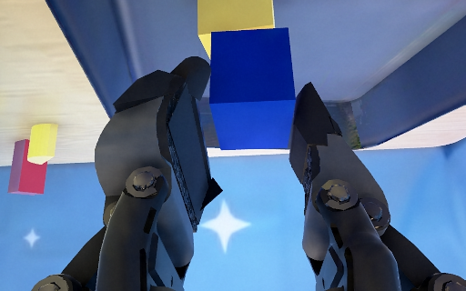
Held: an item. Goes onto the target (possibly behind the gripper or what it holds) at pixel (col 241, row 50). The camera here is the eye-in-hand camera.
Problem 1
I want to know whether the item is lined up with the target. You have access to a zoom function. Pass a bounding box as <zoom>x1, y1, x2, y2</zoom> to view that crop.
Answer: <zoom>190, 0, 350, 160</zoom>
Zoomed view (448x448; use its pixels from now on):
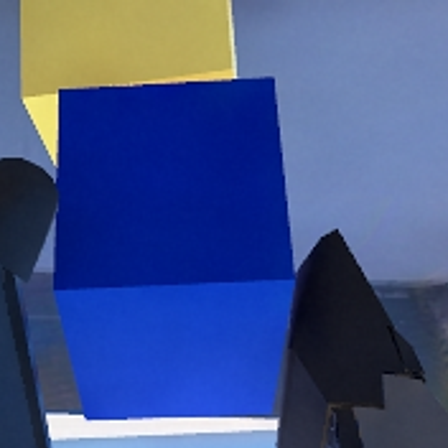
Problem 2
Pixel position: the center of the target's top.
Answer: x=143, y=142
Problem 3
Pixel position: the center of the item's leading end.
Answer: x=168, y=174
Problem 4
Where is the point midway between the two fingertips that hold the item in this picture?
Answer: x=173, y=286
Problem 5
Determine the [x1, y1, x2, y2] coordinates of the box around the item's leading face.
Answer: [58, 76, 274, 251]
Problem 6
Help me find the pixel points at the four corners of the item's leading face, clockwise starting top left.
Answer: x=58, y=89, x=274, y=76, x=256, y=243, x=87, y=251
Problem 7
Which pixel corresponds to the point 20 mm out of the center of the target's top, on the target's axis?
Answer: x=148, y=272
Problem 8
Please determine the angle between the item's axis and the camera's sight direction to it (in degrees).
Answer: 50.6°
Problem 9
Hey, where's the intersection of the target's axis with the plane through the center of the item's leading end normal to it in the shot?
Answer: x=144, y=169
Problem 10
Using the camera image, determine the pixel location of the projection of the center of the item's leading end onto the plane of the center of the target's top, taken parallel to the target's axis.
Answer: x=167, y=148
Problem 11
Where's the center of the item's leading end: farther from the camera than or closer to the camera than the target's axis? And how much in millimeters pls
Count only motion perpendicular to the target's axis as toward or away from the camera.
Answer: farther, 1.9 mm
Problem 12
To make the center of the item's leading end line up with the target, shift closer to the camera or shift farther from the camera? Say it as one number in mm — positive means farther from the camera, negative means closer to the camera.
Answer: -1.9
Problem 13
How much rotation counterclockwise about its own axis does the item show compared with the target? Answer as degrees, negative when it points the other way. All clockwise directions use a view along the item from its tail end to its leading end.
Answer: -6.6
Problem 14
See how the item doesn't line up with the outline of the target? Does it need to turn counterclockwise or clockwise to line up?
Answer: counterclockwise
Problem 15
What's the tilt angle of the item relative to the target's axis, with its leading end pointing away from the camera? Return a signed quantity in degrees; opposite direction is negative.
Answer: 10.2
